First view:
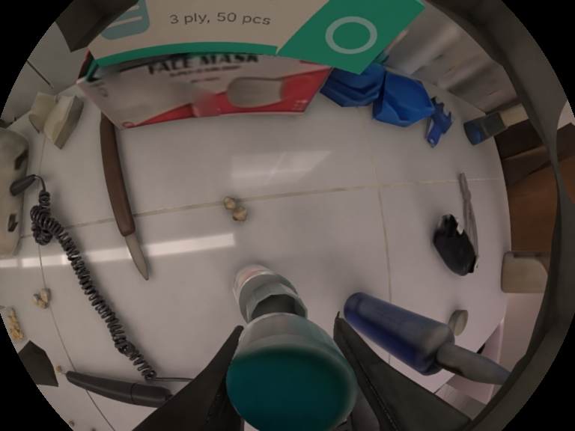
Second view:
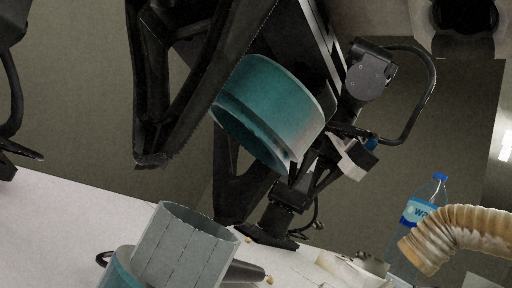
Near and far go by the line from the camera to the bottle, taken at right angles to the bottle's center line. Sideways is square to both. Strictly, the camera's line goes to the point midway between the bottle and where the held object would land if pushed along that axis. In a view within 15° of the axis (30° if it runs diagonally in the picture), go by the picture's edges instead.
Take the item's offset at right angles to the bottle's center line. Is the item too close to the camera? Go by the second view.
No.

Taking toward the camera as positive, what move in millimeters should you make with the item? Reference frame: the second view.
5.7 mm

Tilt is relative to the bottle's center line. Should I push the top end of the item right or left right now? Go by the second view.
Left

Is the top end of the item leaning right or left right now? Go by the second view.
Right

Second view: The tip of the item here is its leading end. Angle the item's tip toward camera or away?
away

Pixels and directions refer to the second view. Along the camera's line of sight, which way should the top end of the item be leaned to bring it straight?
Toward the camera

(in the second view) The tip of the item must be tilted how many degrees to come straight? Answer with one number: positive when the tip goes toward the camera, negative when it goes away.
-6°
